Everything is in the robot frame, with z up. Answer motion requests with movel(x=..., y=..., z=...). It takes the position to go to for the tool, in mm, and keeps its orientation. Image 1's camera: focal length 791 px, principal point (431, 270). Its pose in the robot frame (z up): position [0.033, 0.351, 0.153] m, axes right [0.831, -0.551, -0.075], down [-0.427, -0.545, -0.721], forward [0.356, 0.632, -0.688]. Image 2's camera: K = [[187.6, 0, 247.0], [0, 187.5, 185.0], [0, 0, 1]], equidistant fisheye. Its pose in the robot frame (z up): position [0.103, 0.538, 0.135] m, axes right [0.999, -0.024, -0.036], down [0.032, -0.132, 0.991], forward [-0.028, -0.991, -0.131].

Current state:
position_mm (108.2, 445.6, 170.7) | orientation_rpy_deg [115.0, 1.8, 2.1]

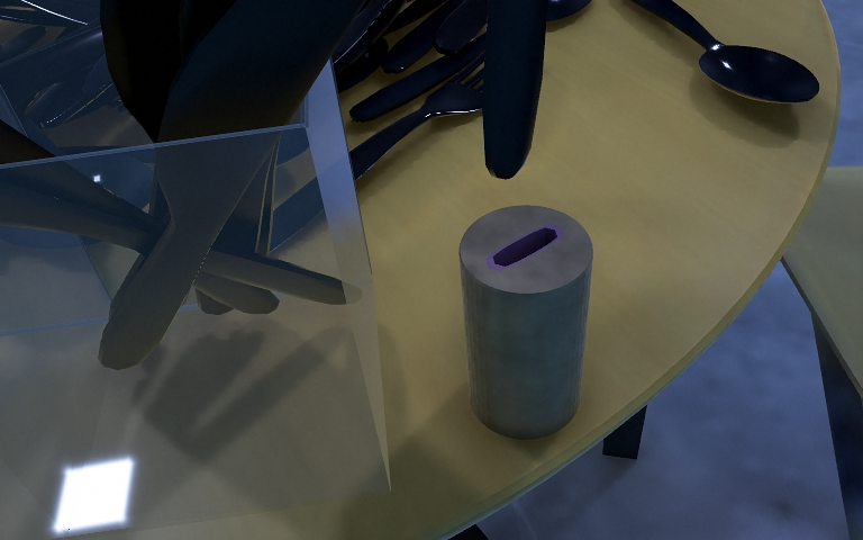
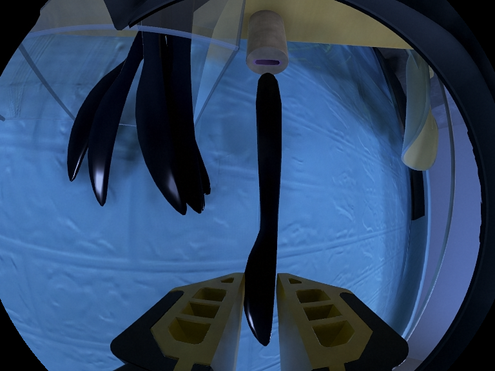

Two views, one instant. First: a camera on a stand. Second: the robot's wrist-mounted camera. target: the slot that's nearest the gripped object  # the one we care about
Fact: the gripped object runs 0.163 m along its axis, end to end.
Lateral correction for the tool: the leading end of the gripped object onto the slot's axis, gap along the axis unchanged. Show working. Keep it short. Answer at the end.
Now at (108.2, 445.6, 170.7)
Move by (0.3, -5.5, 0.0)
x: 108.2 + 0.3 = 108.5
y: 445.6 - 5.5 = 440.1
z: 170.7 + 0.0 = 170.7
=> movel(x=108.5, y=440.1, z=170.7)

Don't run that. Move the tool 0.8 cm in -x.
movel(x=100.2, y=445.6, z=170.7)

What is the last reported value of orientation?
[115.0, 1.8, 2.1]
